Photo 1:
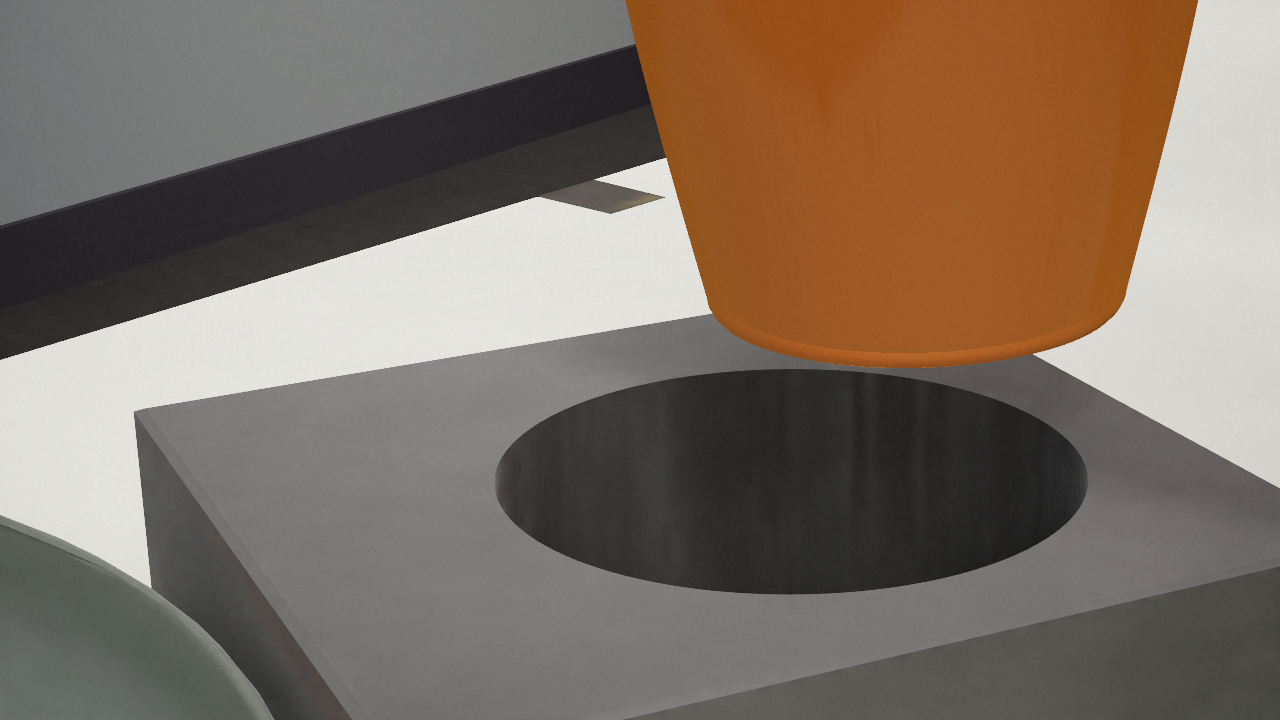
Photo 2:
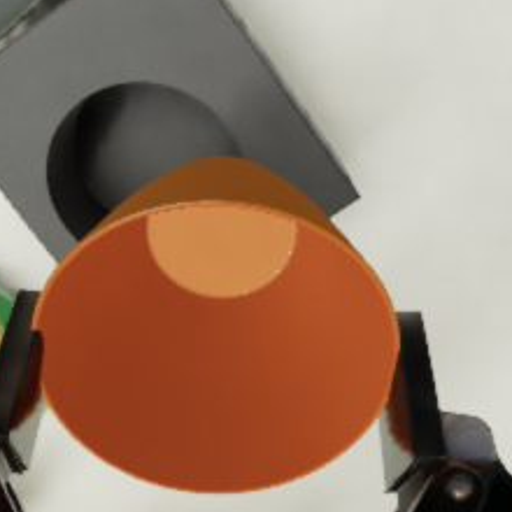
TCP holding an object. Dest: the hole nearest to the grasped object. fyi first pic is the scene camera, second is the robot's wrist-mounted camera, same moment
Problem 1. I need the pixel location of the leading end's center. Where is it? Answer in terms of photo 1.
(915, 304)
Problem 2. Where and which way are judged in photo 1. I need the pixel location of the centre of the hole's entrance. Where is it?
(789, 469)
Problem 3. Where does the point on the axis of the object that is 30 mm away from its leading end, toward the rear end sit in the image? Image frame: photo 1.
(911, 68)
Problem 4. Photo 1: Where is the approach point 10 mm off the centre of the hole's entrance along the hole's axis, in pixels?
(788, 389)
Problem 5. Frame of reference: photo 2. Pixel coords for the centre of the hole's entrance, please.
(143, 181)
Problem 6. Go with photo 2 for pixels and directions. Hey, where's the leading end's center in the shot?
(221, 230)
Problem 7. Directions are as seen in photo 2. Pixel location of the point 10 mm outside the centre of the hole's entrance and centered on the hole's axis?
(139, 191)
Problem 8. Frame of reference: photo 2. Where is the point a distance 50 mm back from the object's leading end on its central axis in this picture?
(218, 305)
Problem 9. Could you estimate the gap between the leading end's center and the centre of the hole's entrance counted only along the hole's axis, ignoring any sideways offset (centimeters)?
1.21 cm
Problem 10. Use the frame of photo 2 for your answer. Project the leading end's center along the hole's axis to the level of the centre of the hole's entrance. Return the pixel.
(222, 216)
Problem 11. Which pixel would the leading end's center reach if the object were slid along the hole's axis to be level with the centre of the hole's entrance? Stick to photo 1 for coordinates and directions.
(913, 394)
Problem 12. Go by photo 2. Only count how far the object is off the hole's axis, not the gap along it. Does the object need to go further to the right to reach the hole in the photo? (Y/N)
N
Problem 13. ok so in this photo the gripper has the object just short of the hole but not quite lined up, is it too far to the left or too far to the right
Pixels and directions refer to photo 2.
too far to the right
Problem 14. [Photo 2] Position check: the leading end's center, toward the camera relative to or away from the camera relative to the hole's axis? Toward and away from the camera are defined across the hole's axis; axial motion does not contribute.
away
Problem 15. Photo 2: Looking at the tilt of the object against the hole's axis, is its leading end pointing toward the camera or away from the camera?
away
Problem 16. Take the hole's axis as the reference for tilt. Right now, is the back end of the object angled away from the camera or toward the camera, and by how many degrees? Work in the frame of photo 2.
Toward the camera, 2 degrees
